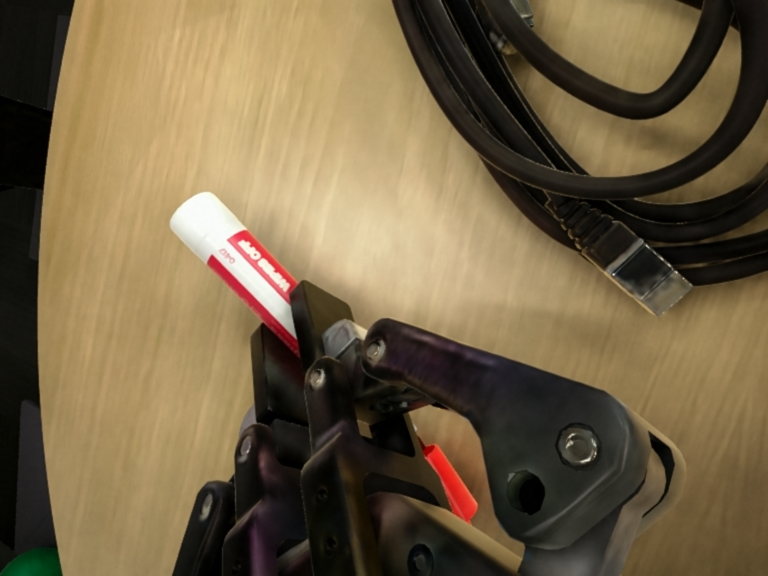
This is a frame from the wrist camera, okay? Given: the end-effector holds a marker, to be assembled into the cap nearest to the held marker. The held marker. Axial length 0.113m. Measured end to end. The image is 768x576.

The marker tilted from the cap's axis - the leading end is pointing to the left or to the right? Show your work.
Leading end at (423, 449)
50 mm back along its center line: (321, 344)
If it were straight, that would be at (349, 323)
The difference has a component of 34.7 px to the left
At about 2.9 px/mm, that's 34.7 / 2.9 = 12.0 mm
Its rear end leans asin(12.0 / 50) = 14° that way, so its leading end points to the right
So: Right
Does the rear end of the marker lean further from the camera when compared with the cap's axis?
No
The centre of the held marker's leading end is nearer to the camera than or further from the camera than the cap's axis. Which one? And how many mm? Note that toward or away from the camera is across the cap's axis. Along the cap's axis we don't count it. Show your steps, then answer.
Leading end at (423, 449), cap at (417, 456)
Gap along the axis ≈ 0.8 mm
Pushed straight in, it lands at (424, 451)
Its miss has a component of 1.1 px further from the camera
Scale that way ≈ 0.63 px/mm
Offset = 1.1 / 0.63 = 1.7 mm
So: Further, 1.7 mm
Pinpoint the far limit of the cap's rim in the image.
(415, 453)
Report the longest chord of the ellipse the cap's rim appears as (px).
42 px
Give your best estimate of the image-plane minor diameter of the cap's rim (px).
9 px
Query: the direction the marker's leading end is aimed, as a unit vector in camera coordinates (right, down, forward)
[0.70, 0.72, 0.03]
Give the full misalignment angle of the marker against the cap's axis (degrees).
16 deg
